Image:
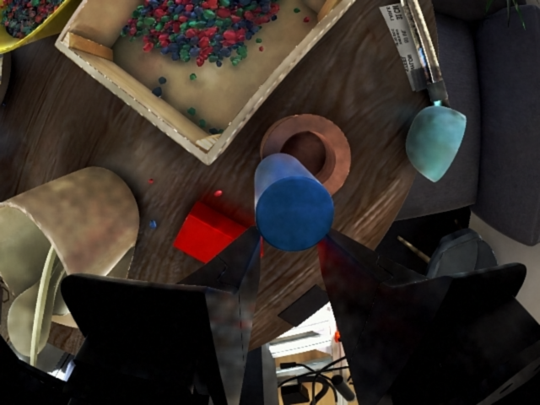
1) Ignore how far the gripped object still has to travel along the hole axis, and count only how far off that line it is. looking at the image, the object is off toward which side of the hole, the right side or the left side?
the left side

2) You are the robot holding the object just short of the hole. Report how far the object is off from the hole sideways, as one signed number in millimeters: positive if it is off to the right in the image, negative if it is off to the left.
-16.9 mm

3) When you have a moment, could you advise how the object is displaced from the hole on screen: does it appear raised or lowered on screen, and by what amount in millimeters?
Lowered, 9.9 mm

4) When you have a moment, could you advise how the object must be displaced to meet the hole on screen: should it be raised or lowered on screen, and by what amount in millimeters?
Raised, 9.9 mm
